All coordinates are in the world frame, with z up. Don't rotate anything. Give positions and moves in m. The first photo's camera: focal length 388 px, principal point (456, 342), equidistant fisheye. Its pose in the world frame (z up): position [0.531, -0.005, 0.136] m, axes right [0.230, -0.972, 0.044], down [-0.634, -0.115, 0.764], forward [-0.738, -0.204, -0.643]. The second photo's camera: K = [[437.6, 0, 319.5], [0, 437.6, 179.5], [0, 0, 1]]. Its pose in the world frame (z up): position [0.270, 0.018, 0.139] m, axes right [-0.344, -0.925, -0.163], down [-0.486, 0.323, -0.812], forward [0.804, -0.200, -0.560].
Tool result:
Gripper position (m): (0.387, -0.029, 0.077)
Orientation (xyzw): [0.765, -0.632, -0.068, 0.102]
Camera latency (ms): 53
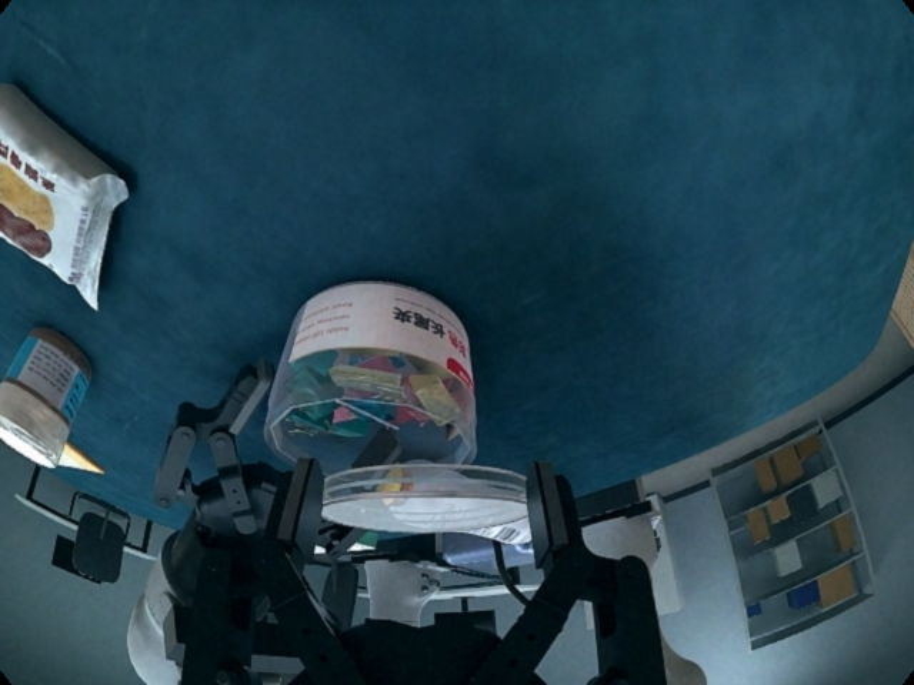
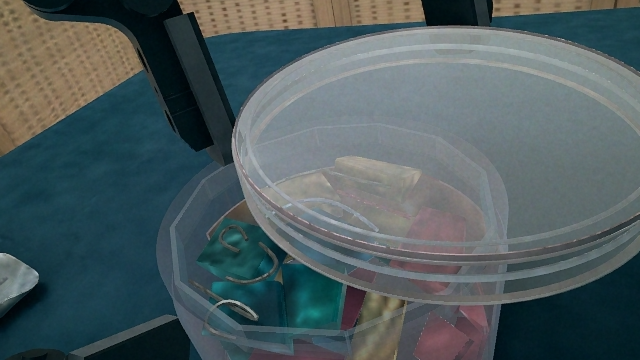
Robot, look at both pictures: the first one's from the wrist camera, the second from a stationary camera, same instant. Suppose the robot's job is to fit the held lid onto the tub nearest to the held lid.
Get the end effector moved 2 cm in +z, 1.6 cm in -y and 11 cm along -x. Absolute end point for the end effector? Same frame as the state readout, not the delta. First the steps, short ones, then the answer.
Now at (0.387, -0.029, 0.077)
Move by (-0.110, -0.016, 0.020)
x: 0.387 - 0.110 = 0.277
y: -0.029 - 0.016 = -0.045
z: 0.077 + 0.020 = 0.097
So: (0.277, -0.045, 0.097)
